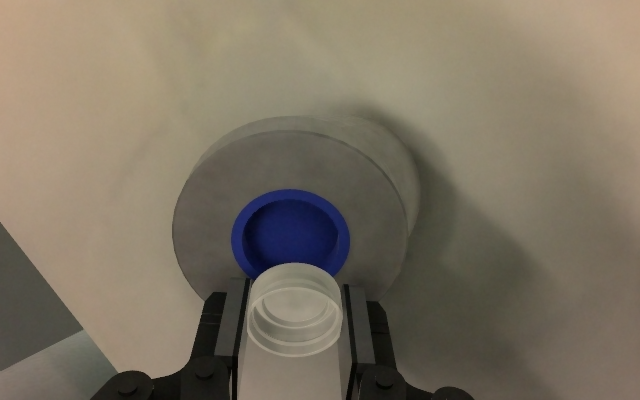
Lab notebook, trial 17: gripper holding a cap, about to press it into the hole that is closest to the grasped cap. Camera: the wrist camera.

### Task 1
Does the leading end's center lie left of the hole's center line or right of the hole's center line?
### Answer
right
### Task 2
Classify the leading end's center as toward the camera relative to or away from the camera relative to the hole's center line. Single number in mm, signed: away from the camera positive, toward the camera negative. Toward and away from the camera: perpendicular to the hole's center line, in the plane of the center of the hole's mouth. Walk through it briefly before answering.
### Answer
Leading end at (295, 296), hole at (290, 242)
Gap along the axis ≈ 2.0 mm
Pushed straight in, it lands at (295, 292)
Its miss has a component of 49.6 px away from the camera
Scale that way ≈ 2.46 px/mm
Offset = 49.6 / 2.46 = 20.2 mm
So: 20.2
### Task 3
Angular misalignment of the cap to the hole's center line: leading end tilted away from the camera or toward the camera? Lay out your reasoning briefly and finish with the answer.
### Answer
If it were straight, the cap would be seen about 36° from end-on
It's seen about 44° from end-on
Its rear end leans 44 - 36 = 8° away from the camera, so its leading end points toward the camera
So: toward
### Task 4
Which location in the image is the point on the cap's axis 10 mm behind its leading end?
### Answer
(294, 317)
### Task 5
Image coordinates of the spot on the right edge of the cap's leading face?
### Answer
(340, 298)
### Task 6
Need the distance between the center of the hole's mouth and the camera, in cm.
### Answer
18.4 cm
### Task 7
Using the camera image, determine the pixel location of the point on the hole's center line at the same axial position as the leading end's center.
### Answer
(290, 246)
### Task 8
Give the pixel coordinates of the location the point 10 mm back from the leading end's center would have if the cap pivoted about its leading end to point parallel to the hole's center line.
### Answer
(294, 314)
